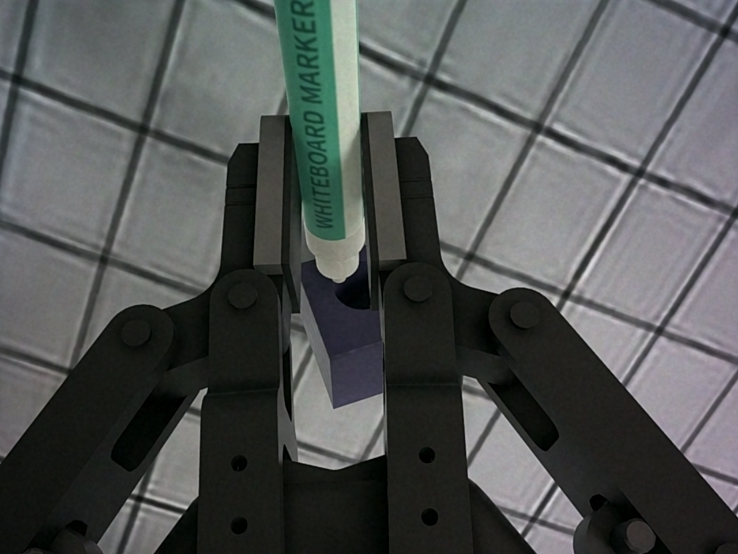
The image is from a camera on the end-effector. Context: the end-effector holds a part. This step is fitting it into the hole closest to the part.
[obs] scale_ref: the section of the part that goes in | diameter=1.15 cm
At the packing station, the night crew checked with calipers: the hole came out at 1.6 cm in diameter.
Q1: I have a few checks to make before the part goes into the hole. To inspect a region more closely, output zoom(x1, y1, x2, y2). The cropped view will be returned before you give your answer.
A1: zoom(270, 170, 450, 350)
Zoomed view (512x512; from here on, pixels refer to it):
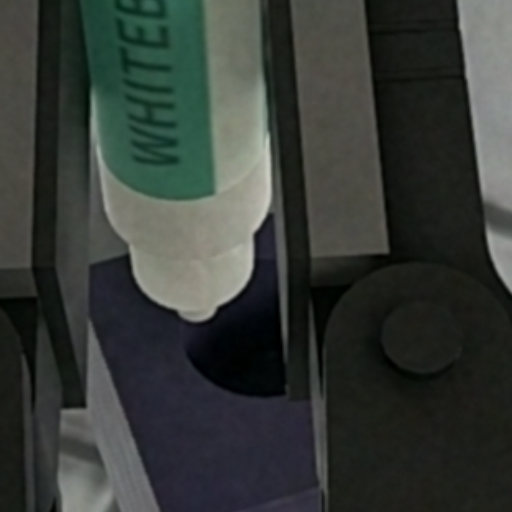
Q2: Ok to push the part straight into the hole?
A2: Not yet. Shift the part 6.3 mm right. Then guide it straight in.
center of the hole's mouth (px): [262, 326]
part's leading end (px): [197, 315]
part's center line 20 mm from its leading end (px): [186, 187]
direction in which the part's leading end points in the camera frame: [0.01, 0.57, 0.82]
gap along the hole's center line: 2.0 mm
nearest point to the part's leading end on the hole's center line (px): [262, 315]
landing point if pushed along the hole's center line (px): [198, 327]
